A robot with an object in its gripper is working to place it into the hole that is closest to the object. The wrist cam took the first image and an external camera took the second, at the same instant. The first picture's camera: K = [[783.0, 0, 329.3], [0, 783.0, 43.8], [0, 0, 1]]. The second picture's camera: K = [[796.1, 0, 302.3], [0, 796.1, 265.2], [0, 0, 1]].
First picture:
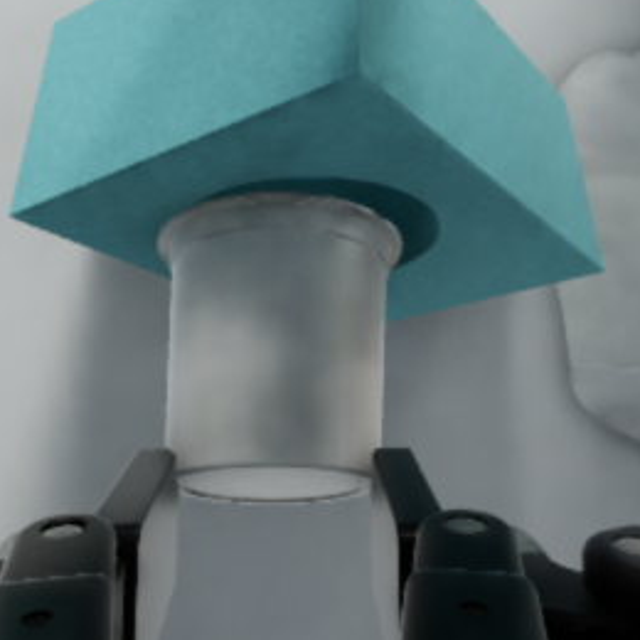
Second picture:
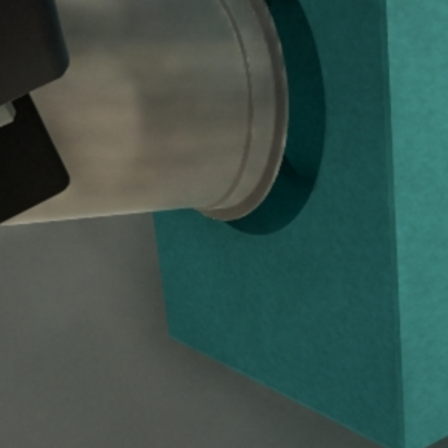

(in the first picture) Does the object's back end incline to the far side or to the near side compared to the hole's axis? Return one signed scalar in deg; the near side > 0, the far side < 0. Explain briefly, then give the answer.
Leading end at (280, 248)
30 mm back along its center line: (275, 401)
If it were straight, that would be at (278, 402)
The difference has a component of 1.3 px to the near side
At about 1.23 px/mm, that's 1.3 / 1.23 = 1.1 mm
Its back end leans asin(1.1 / 30) = 2° that way, so its leading end points to the far side
So: 2
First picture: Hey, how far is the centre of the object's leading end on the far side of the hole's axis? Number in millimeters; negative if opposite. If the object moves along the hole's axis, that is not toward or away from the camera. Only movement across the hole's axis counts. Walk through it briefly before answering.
The first picture: leading end at (280, 248), hole at (308, 236)
The second picture: leading end at (209, 91), hole at (233, 95)
Let g be the gap along the axis, d the offset away from the first picture's camera, and s the offset to the right in the first picture
s ≈ -5.8 mm
In the first picture it looks 2.2 mm out along the axis: 0.92 g + 0.39 d + 0.01 s = 2.2
In the second picture it looks -1.4 mm across the axis (down is positive): 0.73 d + 0.68 s = -1.4
Solving: g = 1.0 mm, d = 3.5 mm
So: 3.5
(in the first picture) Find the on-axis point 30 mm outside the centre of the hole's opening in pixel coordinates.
(309, 392)
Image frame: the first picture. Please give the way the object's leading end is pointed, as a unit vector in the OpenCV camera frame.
[-0.01, -0.78, 0.62]
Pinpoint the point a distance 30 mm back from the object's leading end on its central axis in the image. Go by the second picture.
(60, 104)
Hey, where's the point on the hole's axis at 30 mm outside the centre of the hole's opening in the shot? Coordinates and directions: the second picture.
(83, 116)
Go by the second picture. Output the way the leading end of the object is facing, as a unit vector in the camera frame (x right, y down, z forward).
[0.78, -0.21, 0.59]
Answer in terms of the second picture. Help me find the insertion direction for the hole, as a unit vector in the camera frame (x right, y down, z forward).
[0.78, -0.24, 0.58]
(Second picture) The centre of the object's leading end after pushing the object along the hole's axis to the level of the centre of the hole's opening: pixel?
(213, 90)
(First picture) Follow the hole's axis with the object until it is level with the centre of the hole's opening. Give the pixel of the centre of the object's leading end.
(280, 243)
